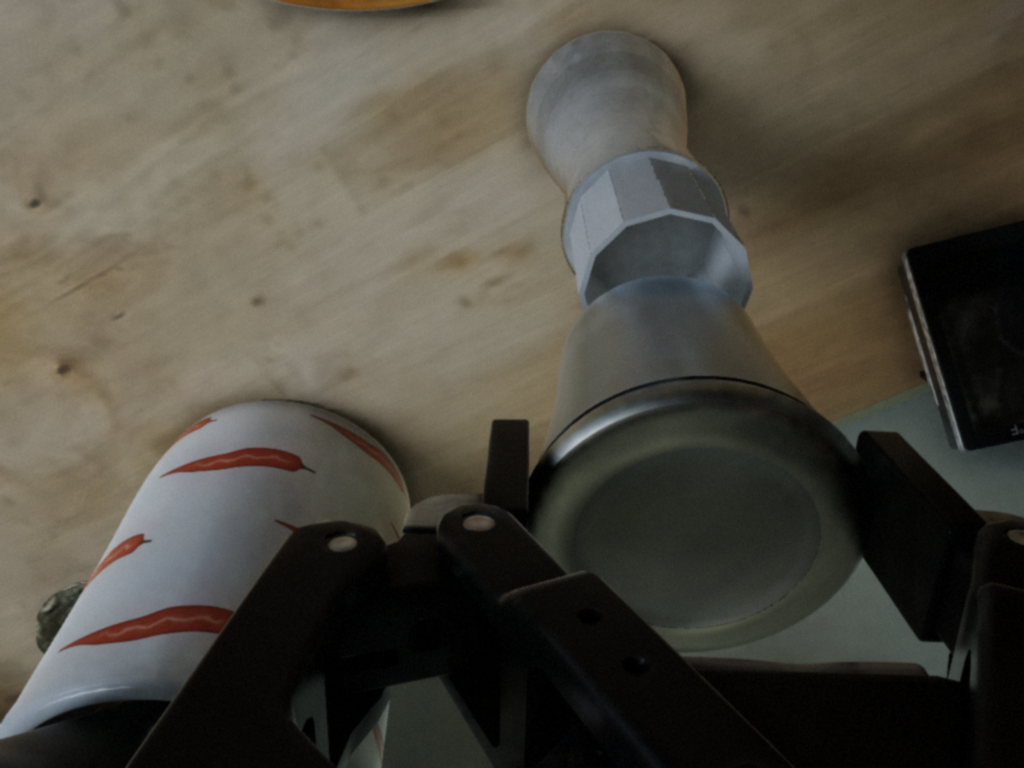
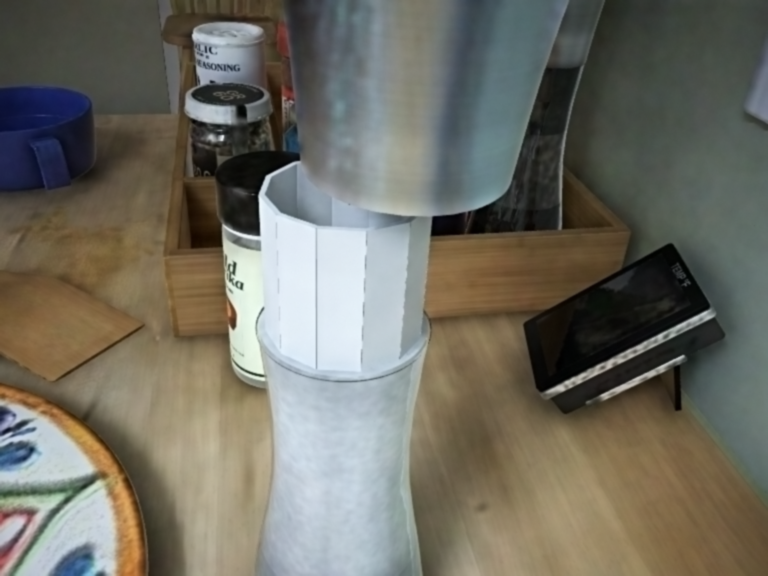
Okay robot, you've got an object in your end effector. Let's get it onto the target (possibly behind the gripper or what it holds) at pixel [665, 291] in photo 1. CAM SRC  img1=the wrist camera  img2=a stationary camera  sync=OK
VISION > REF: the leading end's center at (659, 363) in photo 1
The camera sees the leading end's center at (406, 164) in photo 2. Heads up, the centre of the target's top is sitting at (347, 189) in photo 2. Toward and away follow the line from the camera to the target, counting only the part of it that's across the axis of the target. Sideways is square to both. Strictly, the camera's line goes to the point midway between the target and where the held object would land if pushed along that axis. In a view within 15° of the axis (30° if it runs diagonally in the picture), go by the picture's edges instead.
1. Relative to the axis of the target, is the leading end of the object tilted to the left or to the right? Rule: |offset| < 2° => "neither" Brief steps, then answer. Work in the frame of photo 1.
Leading end at (659, 363)
50 mm back along its center line: (685, 497)
If it were straight, that would be at (696, 492)
The difference has a component of 11.7 px to the left
At about 5.18 px/mm, that's 11.7 / 5.18 = 2.3 mm
Its back end leans asin(2.3 / 50) = 3° that way, so its leading end points to the right
So: Right
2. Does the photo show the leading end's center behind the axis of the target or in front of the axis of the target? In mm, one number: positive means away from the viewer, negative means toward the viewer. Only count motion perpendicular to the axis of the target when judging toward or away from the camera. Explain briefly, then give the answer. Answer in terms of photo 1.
Photo 1: leading end at (659, 363), target at (665, 291)
Photo 2: leading end at (406, 164), target at (347, 189)
Let g be the gap along the axis, d the offset away from photo 1's camera, and s the offset to the right in photo 1
s ≈ -6.6 mm
In photo 1 it looks 15.9 mm out along the axis: 0.46 g + 0.89 d + 0.03 s = 15.9
In photo 2 it looks 6.0 mm out along the axis: 0.91 g + 0.42 s = 6.0
Solving: g = 9.6 mm, d = 13.1 mm
So: 13.1
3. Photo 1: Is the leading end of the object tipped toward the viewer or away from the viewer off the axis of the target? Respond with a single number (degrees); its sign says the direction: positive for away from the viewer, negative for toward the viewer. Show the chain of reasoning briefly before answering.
Leading end at (659, 363)
50 mm back along its center line: (685, 497)
If it were straight, that would be at (696, 492)
The difference has a component of 2.7 px away from the viewer
At about 3.97 px/mm, that's 2.7 / 3.97 = 0.7 mm
Its back end leans asin(0.7 / 50) = 1° that way, so its leading end points toward the viewer
So: -1
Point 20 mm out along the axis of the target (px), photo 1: (679, 330)
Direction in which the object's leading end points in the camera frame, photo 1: [0.04, -0.55, 0.84]
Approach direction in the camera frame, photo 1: [0.00, -0.52, 0.85]
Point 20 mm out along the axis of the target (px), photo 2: (349, 108)
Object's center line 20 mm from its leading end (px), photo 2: (414, 77)
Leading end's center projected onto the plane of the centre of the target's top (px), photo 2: (403, 203)
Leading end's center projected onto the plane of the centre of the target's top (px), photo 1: (654, 343)
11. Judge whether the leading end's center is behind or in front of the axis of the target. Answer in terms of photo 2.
In front
